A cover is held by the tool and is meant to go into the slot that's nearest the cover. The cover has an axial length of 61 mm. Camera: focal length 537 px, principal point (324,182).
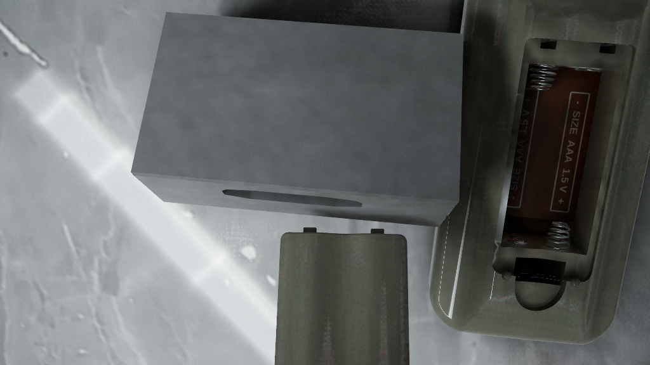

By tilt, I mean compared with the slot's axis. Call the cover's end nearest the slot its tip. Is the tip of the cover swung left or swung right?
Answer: It's swung left.
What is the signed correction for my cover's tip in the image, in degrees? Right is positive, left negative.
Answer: 4.4°
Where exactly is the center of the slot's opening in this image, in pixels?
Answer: (292,198)
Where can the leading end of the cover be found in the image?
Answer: (343,227)
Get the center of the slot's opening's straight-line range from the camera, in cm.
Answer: 10.6 cm
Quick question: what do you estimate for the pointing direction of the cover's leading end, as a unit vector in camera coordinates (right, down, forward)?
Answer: [0.02, -0.96, 0.28]
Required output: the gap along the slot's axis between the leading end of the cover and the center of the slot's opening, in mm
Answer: 4.5
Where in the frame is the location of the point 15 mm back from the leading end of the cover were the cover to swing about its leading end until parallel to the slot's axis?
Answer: (336,304)
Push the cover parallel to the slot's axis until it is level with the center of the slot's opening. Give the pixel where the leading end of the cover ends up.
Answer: (345,205)
